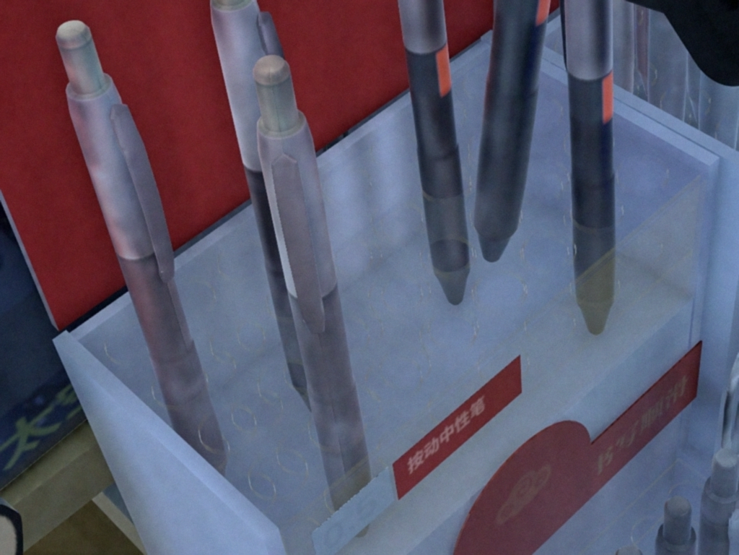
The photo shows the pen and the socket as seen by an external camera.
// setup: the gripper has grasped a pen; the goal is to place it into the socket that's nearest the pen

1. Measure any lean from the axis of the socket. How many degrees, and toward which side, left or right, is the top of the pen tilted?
6 degrees, right

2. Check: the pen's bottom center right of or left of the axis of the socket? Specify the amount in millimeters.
Left, 2 mm

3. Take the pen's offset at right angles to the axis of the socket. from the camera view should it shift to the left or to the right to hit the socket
to the right

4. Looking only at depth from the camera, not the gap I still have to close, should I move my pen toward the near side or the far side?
Toward the near side.

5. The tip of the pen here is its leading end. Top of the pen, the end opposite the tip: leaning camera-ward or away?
Camera-ward
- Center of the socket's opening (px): [499, 290]
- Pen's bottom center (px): [491, 258]
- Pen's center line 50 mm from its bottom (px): [509, 108]
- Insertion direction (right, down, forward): [0.09, 0.65, 0.76]
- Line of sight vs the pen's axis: 37°
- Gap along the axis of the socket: 9 mm
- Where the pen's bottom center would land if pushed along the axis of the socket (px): [492, 283]
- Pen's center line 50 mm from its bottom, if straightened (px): [485, 95]
